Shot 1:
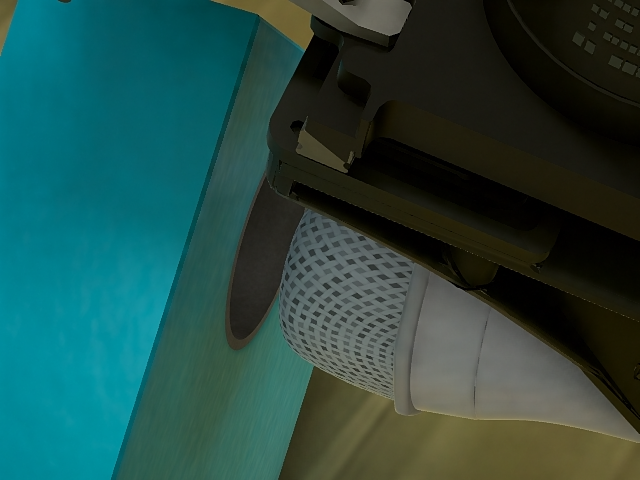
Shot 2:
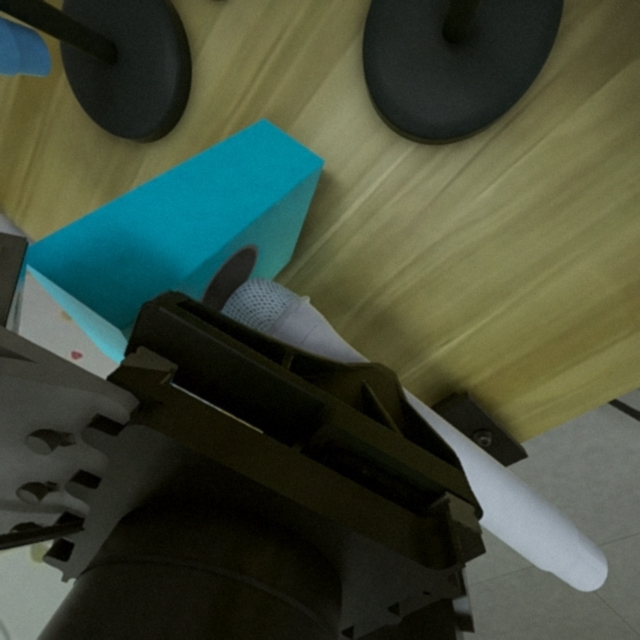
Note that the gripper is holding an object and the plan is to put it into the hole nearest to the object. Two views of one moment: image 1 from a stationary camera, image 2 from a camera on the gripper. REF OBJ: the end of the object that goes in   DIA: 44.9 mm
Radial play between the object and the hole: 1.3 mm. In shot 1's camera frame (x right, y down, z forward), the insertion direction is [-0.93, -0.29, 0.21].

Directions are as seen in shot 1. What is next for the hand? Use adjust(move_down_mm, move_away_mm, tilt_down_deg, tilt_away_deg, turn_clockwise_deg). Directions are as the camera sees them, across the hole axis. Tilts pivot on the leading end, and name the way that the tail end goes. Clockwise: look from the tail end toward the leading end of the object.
adjust(-3.9, 3.6, 2, 4, 0)
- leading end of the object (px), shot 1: (299, 263)
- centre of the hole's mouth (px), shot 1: (272, 235)
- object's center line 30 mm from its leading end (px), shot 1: (431, 298)
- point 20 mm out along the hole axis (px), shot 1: (358, 262)
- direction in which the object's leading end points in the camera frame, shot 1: [-0.93, -0.25, 0.28]
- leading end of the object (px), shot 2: (237, 299)
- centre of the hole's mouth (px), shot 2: (230, 283)
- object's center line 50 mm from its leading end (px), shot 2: (305, 351)
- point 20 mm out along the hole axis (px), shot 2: (258, 303)
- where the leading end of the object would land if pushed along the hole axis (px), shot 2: (225, 290)
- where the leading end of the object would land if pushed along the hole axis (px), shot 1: (262, 251)

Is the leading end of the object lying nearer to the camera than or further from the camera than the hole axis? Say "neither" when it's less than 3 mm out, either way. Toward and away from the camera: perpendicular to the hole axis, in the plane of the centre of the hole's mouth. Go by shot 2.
neither

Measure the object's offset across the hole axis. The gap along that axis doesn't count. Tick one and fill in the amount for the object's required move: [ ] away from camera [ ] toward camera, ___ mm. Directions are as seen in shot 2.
Toward camera, 2 mm
